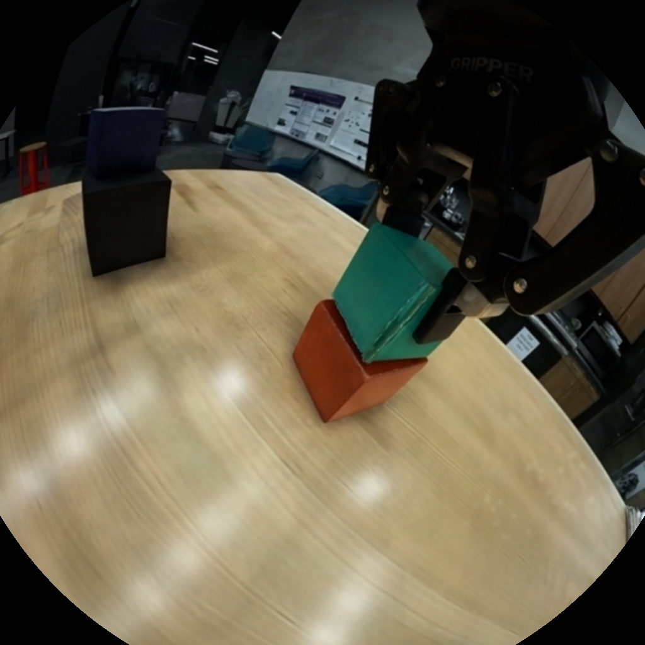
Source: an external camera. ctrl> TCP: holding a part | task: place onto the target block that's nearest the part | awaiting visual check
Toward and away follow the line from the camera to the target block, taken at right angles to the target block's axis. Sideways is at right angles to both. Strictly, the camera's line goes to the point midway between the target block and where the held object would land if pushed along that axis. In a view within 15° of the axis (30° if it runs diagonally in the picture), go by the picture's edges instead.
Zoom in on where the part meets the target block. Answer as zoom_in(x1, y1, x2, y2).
zoom_in(230, 200, 460, 430)
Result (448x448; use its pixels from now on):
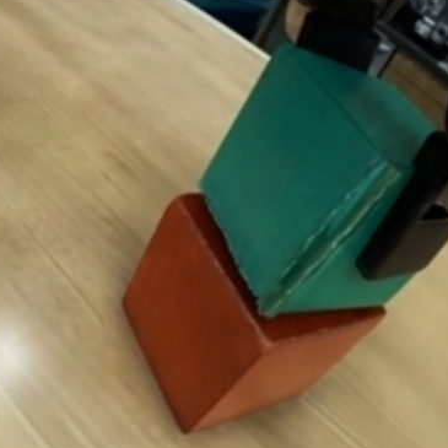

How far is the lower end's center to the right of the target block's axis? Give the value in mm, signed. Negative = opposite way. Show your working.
Lower end at [292, 246], target block at [287, 254]
Gap along the axis ≈ 2.6 mm
Pushed straight on, it lands at [287, 252]
Its miss has a component of 0.8 px to the left
Scale that way ≈ 3.66 px/mm
Offset = 0.8 / 3.66 = 0.2 mm
Answer: -0.2

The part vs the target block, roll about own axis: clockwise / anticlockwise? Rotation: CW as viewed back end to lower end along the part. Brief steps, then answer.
Across its lower end, its midline runs from [258, 189] to [331, 313]
Matched to the target block, that would run from [251, 189] to [337, 312]
So it's rolled about 6° clockwise
Answer: Clockwise

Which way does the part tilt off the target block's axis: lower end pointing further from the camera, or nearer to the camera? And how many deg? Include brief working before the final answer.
If it were straight, the part would be seen about 57° from end-on
It's seen about 58° from end-on
Its back end leans 58 - 57 = 1° further from the camera, so its lower end points nearer to the camera
Answer: 1 deg nearer
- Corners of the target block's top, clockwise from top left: [172, 191], [300, 190], [392, 312], [267, 349]
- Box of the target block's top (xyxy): [172, 190, 392, 349]
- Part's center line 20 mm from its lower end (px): [333, 192]
